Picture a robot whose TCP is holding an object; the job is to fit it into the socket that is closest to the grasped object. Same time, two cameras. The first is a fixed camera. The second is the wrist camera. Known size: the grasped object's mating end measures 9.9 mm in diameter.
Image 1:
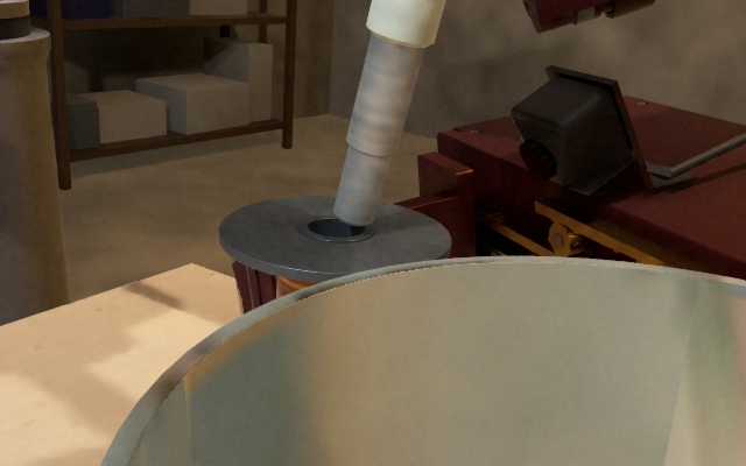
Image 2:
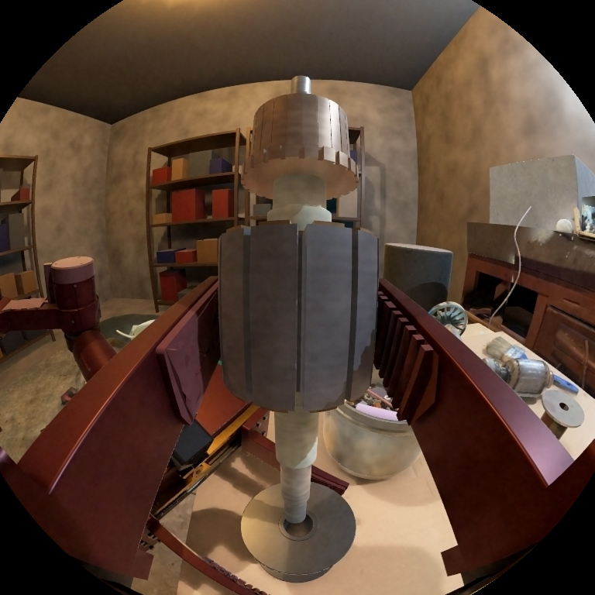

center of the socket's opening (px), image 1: (336, 227)
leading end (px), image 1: (352, 218)
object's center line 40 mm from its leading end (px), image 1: (394, 55)
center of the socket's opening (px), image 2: (298, 524)
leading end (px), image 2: (295, 516)
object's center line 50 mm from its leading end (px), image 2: (296, 445)
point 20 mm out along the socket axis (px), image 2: (299, 511)
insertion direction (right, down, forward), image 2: [-0.01, 0.96, 0.30]
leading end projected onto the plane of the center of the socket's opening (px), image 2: (295, 518)
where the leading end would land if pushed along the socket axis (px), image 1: (352, 229)

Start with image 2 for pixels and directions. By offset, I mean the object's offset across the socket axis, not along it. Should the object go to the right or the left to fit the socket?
It should go to the right.

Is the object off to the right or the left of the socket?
It's off to the left.

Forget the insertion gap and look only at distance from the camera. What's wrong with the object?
Too far from the camera.

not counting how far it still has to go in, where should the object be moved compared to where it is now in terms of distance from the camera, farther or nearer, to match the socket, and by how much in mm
nearer, 3 mm

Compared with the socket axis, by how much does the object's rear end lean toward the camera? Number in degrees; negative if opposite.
-12.4

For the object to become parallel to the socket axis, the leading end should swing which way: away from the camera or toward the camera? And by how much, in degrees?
away, 12.4°

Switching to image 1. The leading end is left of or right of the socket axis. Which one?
right

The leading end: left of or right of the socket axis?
right
